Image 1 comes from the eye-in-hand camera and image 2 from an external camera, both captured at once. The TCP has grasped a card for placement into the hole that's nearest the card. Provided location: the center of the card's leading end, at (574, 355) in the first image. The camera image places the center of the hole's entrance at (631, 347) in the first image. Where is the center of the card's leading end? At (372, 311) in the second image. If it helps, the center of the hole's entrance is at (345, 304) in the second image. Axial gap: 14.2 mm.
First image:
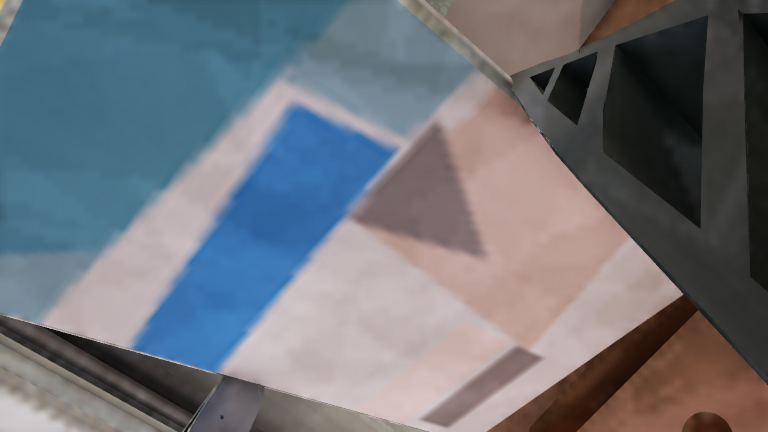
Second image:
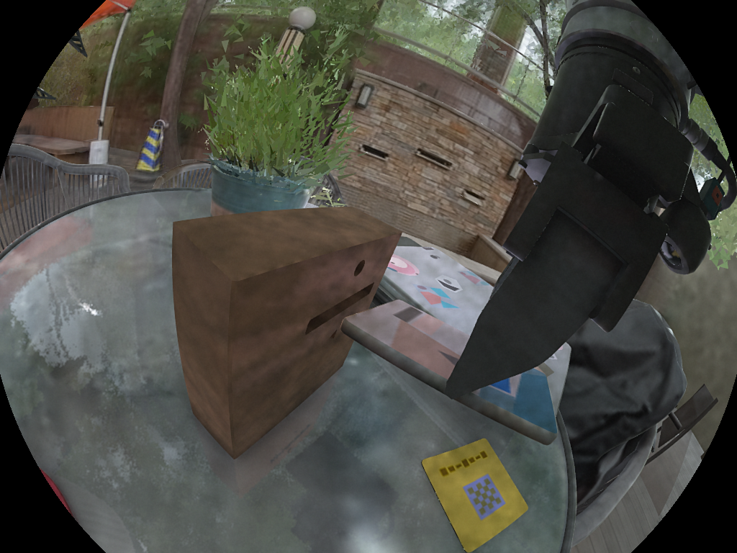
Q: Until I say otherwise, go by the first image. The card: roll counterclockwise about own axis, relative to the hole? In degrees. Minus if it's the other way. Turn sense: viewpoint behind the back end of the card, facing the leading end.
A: -8
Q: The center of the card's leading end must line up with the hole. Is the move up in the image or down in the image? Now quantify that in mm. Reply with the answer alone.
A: up, 6.2 mm
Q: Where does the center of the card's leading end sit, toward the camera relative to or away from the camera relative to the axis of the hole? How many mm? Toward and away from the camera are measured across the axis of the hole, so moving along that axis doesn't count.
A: away, 0.3 mm
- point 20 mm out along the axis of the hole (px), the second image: (375, 324)
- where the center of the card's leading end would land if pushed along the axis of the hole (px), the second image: (351, 297)
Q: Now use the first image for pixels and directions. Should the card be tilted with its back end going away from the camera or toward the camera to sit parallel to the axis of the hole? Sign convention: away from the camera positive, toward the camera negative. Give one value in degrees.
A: 9
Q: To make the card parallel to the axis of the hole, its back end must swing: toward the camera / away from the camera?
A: away
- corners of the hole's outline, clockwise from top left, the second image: (308, 320), (374, 281), (369, 293), (304, 335)
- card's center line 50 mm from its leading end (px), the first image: (400, 269)
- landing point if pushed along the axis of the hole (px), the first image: (619, 374)
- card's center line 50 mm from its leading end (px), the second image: (453, 355)
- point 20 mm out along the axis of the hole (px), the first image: (568, 319)
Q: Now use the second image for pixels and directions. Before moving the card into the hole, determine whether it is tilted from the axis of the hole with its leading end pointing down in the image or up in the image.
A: down
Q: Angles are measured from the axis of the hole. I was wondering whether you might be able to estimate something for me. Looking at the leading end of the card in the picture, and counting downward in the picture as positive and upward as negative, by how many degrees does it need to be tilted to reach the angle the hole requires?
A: -3°
